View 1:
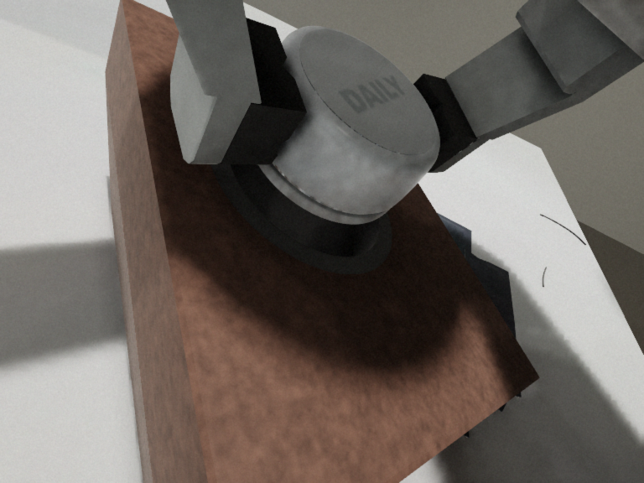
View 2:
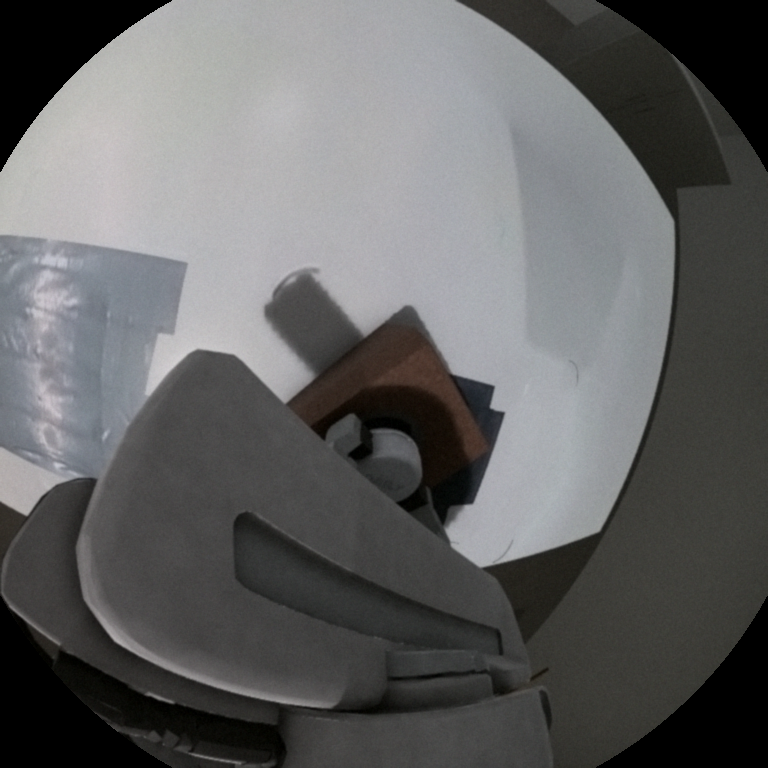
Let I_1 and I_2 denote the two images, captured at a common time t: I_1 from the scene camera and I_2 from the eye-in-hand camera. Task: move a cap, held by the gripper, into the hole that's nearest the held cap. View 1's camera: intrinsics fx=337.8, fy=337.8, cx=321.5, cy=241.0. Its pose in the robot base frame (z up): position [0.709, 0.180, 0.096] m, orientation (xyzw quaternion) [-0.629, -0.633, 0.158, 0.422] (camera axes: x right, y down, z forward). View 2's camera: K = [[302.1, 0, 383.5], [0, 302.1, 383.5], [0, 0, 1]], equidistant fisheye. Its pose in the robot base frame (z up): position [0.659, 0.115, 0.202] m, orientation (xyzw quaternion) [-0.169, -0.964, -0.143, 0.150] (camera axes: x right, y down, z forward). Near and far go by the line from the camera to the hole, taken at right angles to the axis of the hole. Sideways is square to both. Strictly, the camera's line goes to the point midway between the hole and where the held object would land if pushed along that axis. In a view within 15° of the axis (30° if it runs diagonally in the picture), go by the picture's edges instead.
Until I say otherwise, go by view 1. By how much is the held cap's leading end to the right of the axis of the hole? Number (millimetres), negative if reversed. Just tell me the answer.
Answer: -1.9
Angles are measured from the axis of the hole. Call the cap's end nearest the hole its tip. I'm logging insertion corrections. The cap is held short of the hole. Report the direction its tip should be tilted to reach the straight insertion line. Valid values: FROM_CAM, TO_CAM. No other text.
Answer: TO_CAM
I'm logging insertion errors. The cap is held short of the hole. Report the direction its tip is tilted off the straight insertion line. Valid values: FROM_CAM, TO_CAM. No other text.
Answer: FROM_CAM
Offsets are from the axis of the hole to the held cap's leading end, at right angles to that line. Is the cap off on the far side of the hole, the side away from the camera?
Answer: No
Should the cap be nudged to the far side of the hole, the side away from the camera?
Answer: Yes
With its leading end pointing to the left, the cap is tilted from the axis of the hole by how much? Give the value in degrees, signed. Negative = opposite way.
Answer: -1
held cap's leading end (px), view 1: (325, 152)
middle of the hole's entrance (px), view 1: (312, 181)
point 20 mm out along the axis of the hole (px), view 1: (361, 121)
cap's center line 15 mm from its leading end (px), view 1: (362, 104)
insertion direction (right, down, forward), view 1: [-0.57, 0.56, 0.61]
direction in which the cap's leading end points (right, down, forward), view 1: [-0.49, 0.47, 0.74]
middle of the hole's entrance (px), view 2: (379, 449)
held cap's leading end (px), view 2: (381, 457)
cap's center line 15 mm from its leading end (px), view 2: (384, 476)
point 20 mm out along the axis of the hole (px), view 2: (387, 474)
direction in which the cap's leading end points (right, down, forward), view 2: [-0.08, -0.45, 0.89]
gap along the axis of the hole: 9.3 mm
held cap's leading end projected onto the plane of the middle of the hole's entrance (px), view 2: (377, 446)
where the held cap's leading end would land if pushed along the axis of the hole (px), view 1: (304, 178)
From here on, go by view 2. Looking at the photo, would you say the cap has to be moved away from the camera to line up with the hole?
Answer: Yes
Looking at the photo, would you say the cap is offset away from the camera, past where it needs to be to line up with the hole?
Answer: No
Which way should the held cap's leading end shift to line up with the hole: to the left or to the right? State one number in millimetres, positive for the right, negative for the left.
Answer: +0.2
